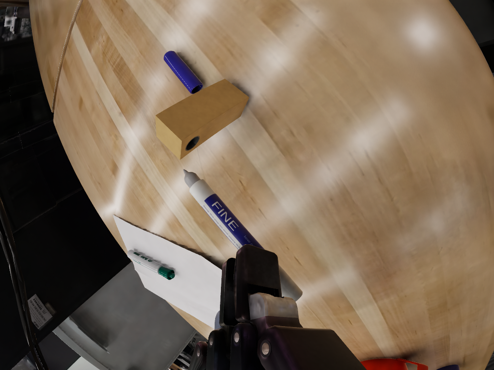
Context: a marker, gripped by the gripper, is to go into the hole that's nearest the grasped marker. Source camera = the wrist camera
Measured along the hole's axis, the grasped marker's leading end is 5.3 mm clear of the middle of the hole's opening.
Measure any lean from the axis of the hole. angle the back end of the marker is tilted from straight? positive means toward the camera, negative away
+10.9°
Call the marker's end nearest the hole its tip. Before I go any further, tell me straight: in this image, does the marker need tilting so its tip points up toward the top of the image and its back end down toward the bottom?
No
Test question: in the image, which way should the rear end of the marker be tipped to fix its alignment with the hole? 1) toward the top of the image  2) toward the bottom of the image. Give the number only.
1
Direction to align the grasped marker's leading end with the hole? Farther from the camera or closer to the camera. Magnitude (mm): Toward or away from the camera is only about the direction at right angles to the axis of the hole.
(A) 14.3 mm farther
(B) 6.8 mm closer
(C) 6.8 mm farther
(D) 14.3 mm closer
B
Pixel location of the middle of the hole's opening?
(192, 143)
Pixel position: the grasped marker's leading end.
(183, 169)
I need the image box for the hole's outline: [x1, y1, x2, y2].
[186, 136, 198, 150]
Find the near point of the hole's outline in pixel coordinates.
(190, 140)
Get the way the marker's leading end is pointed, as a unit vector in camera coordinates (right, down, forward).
[-0.66, -0.71, 0.25]
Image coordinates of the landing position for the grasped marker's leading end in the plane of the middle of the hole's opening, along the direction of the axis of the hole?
(178, 164)
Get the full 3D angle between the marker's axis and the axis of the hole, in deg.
12.0 degrees
